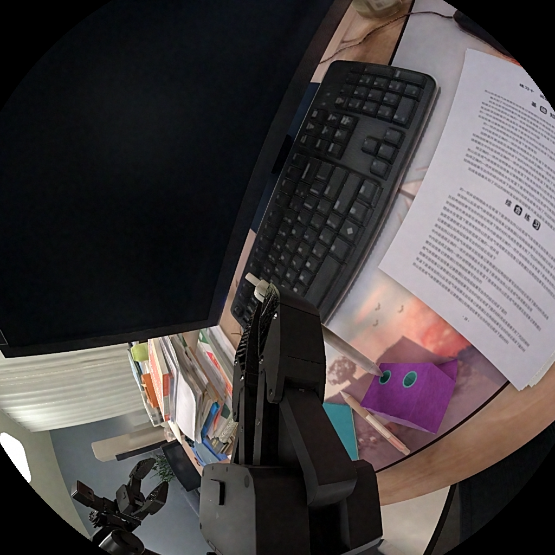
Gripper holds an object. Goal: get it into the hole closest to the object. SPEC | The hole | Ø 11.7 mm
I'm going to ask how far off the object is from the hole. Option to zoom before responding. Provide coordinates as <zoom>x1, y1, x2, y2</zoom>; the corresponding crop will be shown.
<zoom>320, 320, 420, 420</zoom>
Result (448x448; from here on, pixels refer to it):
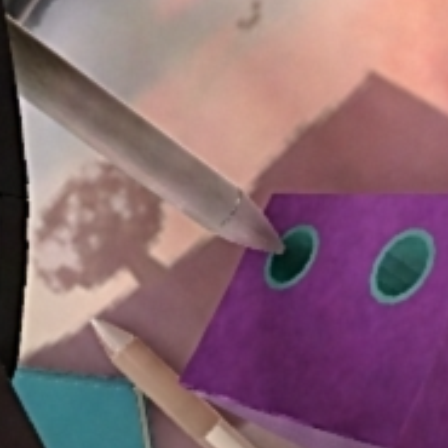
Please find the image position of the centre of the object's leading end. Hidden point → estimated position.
(282, 250)
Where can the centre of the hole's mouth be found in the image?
(291, 256)
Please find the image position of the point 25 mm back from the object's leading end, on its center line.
(194, 188)
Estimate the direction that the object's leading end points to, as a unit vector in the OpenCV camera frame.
[0.80, 0.60, -0.07]
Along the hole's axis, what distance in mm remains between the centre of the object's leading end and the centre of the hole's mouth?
2.6 mm
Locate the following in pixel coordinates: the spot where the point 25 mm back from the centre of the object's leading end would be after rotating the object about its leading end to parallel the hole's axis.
(195, 194)
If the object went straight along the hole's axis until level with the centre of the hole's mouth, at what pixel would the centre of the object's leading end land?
(290, 256)
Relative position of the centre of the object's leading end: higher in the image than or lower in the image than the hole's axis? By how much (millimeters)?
0.1 mm higher
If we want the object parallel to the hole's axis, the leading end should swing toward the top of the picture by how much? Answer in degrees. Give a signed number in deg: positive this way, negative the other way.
2
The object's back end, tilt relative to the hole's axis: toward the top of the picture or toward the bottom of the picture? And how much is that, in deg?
2° up
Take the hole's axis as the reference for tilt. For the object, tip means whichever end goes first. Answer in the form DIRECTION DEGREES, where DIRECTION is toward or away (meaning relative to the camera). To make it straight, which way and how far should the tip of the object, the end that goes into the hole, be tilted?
away 4
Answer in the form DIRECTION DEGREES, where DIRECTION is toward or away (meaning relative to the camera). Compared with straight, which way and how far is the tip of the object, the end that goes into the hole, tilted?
toward 4
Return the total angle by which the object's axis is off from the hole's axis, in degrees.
4
